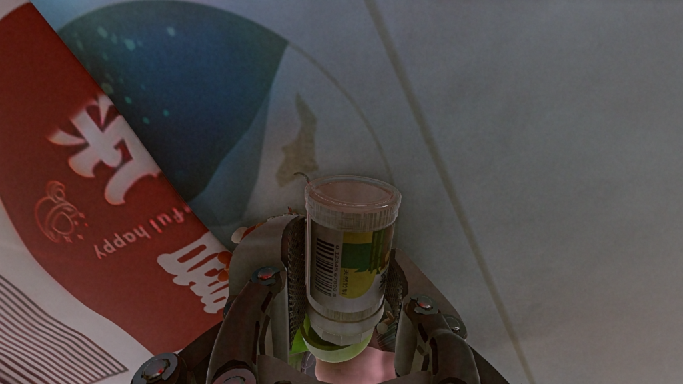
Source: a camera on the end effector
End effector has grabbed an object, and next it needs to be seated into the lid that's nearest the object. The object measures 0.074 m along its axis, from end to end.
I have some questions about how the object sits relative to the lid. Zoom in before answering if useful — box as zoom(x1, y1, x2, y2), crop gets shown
zoom(170, 124, 430, 384)
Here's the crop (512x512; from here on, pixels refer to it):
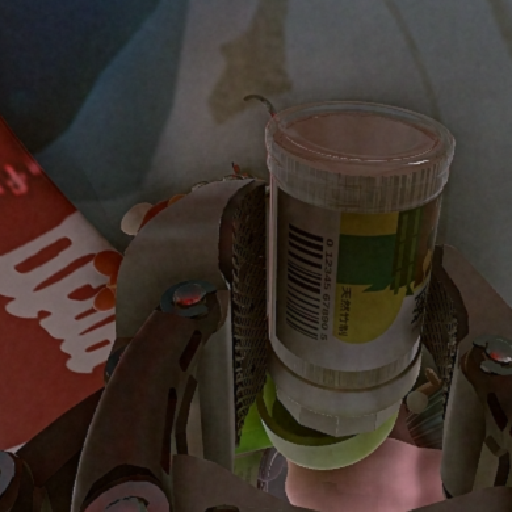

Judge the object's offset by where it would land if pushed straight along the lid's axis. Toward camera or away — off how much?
7.1 mm toward the camera.

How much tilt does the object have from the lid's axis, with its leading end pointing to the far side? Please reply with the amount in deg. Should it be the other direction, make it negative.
+2.9

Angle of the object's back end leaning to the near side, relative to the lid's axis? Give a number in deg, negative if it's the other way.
+2.9

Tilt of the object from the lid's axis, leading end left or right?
Left

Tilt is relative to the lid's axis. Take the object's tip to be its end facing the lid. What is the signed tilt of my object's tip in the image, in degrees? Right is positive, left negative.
-13.3°
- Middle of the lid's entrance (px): (326, 375)
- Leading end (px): (340, 373)
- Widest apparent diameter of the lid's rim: 131 px
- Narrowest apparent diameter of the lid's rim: 104 px
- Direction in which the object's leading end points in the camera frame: [-0.06, 0.93, 0.35]
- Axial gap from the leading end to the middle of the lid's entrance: 6.6 mm
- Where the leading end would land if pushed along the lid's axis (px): (344, 391)
